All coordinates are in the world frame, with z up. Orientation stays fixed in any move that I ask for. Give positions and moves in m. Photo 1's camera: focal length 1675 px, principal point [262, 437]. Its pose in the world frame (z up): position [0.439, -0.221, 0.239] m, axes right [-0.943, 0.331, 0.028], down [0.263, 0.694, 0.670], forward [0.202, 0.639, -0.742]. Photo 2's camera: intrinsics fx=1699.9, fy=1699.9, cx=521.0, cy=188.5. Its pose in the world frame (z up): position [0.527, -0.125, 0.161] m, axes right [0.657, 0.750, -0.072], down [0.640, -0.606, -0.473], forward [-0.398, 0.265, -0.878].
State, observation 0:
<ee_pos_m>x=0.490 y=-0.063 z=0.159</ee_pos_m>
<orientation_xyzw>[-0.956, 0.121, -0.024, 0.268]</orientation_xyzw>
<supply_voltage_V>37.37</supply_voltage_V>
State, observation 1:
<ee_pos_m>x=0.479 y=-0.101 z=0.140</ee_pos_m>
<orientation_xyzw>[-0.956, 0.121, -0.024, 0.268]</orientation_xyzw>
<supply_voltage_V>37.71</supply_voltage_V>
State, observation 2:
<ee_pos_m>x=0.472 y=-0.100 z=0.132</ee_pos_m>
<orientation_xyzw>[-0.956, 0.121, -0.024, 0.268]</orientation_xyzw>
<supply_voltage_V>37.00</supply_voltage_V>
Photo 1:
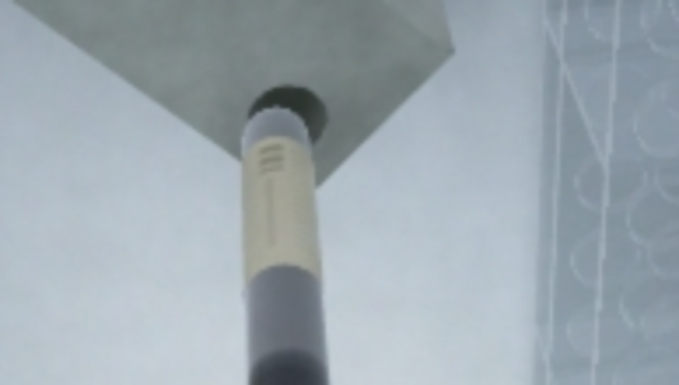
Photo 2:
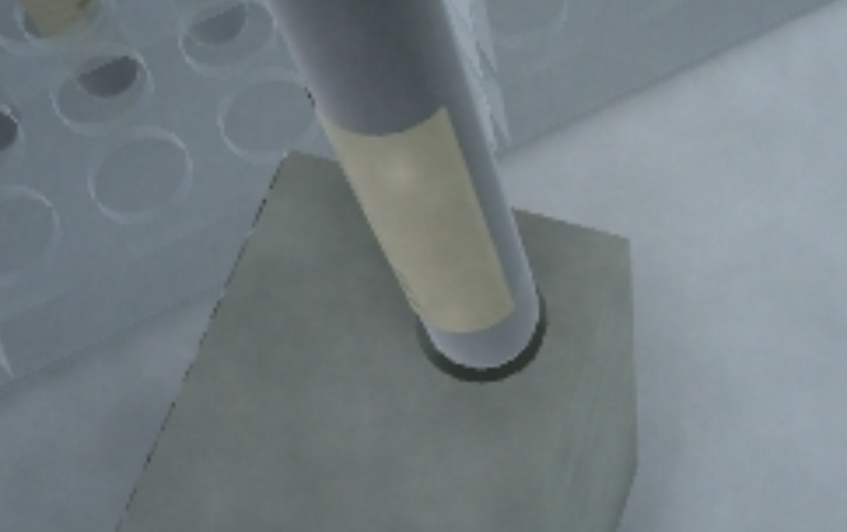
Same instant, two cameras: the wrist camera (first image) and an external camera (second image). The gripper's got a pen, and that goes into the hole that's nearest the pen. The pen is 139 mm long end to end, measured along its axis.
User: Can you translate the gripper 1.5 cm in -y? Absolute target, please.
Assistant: x=0.472 y=-0.115 z=0.132
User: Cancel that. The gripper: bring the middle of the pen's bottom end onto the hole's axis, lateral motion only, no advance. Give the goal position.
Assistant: x=0.470 y=-0.099 z=0.132
